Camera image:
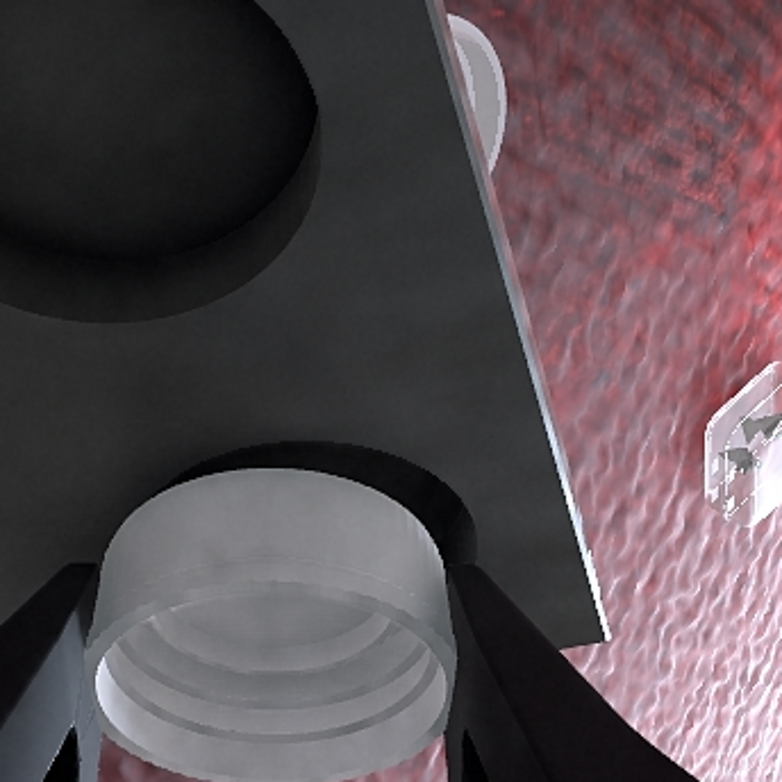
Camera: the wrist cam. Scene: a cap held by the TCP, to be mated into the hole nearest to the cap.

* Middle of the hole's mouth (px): [304, 555]
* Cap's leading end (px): [273, 568]
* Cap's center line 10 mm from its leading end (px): [271, 658]
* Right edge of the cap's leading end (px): [440, 569]
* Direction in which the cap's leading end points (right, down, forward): [0.01, -0.64, 0.77]
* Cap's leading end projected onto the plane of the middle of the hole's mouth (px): [273, 554]
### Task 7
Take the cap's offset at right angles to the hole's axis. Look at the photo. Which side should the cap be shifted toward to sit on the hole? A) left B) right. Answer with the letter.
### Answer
B
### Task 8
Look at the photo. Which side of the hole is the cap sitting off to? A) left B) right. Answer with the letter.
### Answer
A
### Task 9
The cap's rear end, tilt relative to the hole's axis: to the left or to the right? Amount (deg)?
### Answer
0°
